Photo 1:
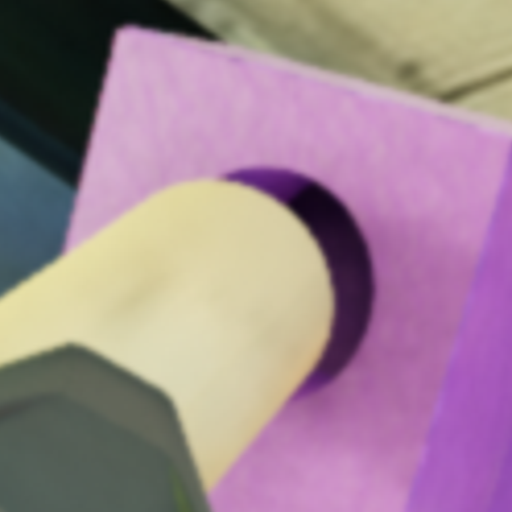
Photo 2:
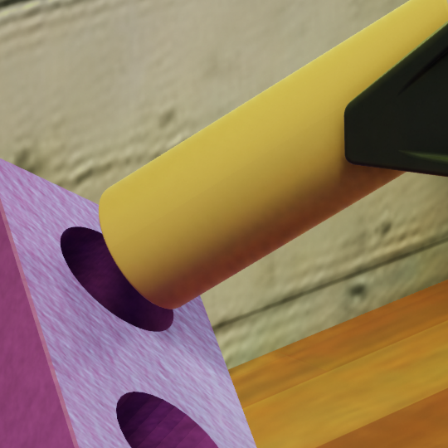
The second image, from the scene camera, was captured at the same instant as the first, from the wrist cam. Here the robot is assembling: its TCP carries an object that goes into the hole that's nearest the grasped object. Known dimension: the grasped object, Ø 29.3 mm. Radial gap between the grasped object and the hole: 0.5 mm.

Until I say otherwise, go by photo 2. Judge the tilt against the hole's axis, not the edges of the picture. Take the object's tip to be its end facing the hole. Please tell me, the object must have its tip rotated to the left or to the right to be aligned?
To the right.
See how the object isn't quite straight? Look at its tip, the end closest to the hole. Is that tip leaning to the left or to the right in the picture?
Left
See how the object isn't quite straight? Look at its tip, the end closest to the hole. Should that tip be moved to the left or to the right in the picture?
Right
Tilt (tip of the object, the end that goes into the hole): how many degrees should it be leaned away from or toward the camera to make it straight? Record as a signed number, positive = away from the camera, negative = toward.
-4°
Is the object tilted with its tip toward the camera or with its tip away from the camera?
It's tilted 4° with its tip away from the camera.
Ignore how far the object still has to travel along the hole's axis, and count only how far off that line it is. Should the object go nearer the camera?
No
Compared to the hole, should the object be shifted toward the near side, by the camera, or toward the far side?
Toward the far side, 1.5 mm.
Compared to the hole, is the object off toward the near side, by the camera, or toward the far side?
Toward the near side, 1.5 mm.
